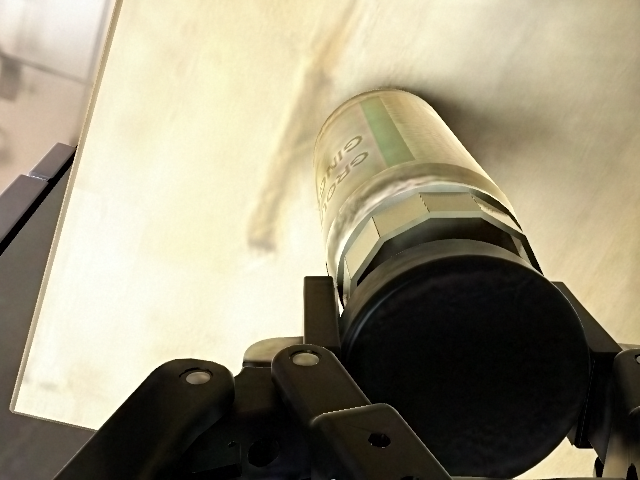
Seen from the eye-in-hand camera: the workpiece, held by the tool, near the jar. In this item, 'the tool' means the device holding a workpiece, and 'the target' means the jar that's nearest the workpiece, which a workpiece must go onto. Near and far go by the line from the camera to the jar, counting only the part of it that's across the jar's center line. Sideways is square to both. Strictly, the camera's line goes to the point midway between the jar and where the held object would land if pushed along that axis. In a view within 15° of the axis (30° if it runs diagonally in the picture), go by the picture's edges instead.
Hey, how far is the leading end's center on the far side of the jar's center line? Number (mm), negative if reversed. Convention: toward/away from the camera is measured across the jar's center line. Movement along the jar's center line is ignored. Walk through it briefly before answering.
Leading end at [448, 350], jar at [445, 301]
Gap along the axis ≈ 7.1 mm
Pushed straight on, it lands at [440, 332]
Its miss has a component of 26.0 px further from the camera
Scale that way ≈ 3.87 px/mm
Offset = 26.0 / 3.87 = 6.7 mm
So: 6.7
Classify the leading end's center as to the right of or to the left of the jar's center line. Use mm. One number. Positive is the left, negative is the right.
3.7
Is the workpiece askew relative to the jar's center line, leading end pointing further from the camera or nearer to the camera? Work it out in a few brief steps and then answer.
Leading end at [448, 350]
10 mm back along its center line: [459, 369]
If it were straight, that would be at [461, 378]
The difference has a component of 8.4 px nearer to the camera
At about 4.1 px/mm, that's 8.4 / 4.1 = 2.0 mm
Its back end leans asin(2.0 / 10) = 12° that way, so its leading end points further from the camera
So: further
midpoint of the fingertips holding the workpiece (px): [428, 312]
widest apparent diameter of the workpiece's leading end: 233 px
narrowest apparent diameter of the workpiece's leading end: 214 px
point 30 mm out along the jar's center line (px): [486, 386]
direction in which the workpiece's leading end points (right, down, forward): [-0.03, -0.22, 0.97]
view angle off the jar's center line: 33 degrees
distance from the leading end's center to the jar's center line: 7.6 mm
